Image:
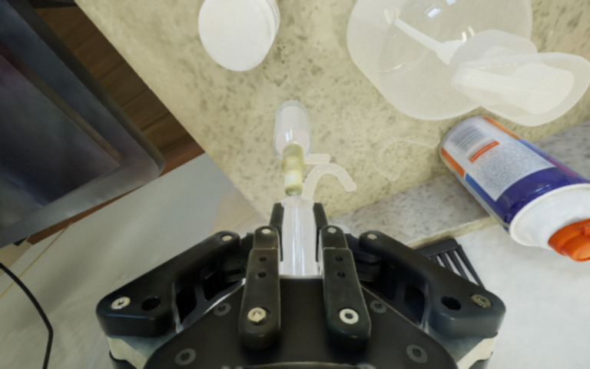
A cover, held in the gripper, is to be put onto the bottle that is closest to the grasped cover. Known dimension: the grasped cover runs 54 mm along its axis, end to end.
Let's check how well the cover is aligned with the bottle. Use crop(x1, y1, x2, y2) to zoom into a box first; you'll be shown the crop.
crop(230, 140, 360, 270)
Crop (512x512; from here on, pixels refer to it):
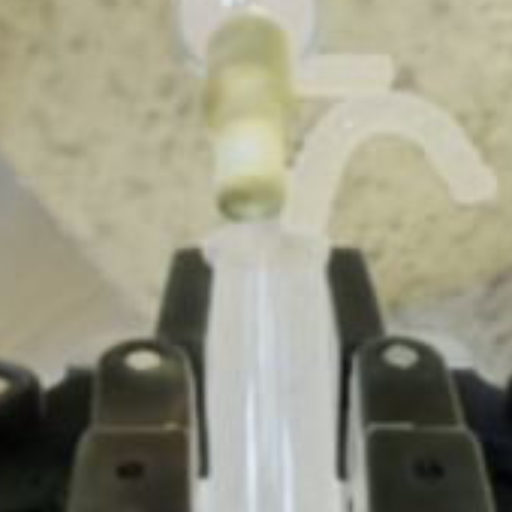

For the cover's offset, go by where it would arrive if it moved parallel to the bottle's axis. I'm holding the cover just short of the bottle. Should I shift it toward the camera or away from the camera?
I should shift it toward the camera.

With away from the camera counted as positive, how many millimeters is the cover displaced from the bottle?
5 mm

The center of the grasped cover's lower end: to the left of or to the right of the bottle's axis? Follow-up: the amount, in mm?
Right, 2 mm

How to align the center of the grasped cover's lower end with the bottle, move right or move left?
Left

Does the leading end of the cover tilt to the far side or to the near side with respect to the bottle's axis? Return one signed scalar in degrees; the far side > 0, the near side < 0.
-25

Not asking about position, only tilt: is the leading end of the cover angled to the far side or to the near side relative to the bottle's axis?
Near side
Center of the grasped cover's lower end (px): (265,245)
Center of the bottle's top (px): (250,201)
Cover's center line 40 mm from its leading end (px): (270,494)
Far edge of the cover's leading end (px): (265,270)
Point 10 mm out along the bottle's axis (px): (251,240)
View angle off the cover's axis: 66°
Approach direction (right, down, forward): [-0.01, -0.60, 0.80]
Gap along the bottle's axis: 5 mm
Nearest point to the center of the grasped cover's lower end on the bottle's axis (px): (250,220)
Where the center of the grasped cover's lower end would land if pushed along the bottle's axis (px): (264,225)
